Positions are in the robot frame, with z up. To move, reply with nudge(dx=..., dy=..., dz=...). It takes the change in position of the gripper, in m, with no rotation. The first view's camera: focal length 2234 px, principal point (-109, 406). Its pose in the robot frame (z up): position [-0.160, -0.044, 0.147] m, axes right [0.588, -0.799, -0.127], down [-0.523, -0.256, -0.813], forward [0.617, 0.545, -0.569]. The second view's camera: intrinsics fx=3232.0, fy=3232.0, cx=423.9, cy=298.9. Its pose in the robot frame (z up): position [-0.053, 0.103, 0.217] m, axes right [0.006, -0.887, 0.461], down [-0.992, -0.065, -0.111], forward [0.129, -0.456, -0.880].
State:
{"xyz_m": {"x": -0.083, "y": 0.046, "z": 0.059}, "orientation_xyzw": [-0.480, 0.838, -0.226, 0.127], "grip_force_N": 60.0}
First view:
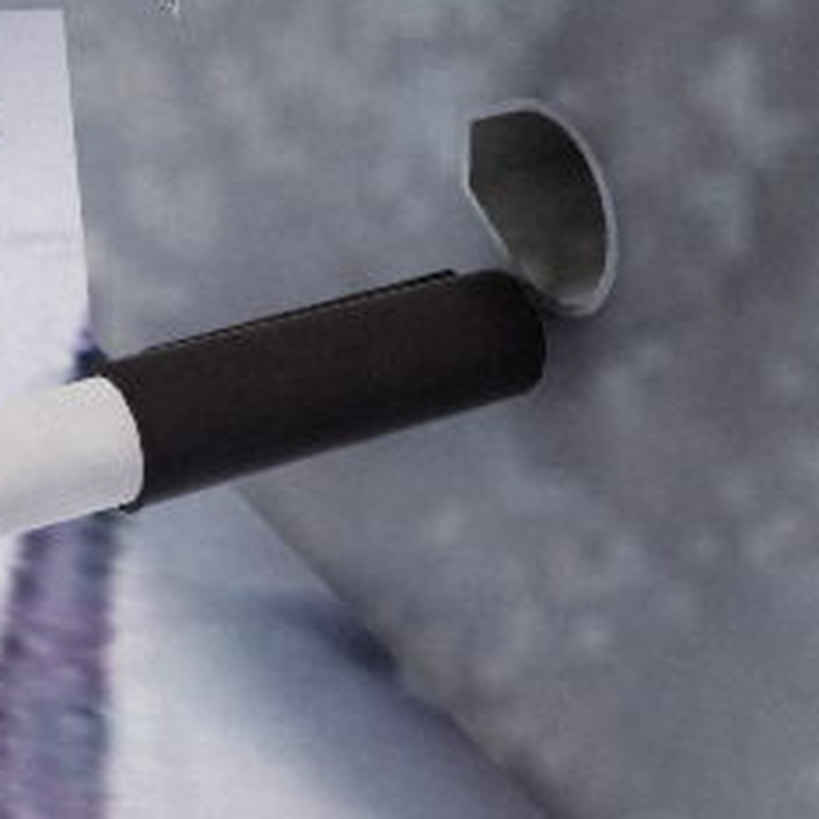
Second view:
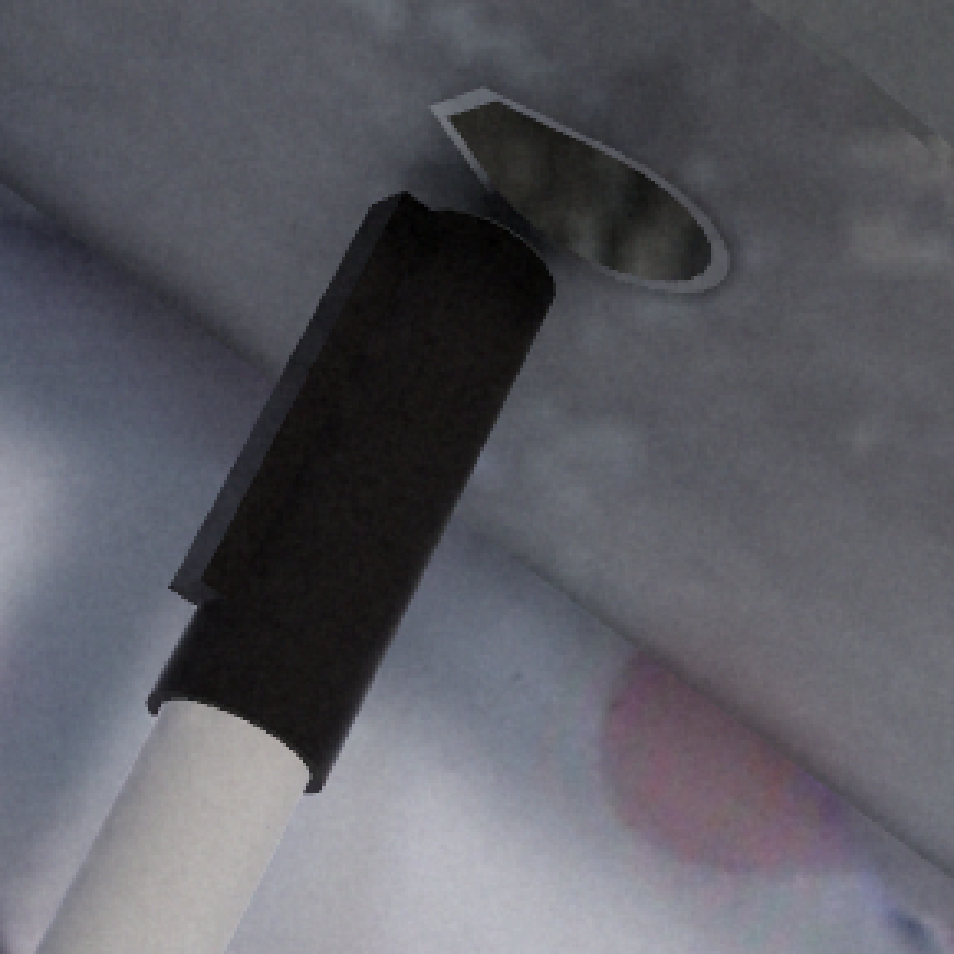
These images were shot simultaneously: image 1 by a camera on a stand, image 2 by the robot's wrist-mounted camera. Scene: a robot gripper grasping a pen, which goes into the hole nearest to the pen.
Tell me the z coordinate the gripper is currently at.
0.059 m
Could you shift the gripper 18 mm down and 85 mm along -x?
nudge(dx=-0.085, dy=0.000, dz=-0.018)
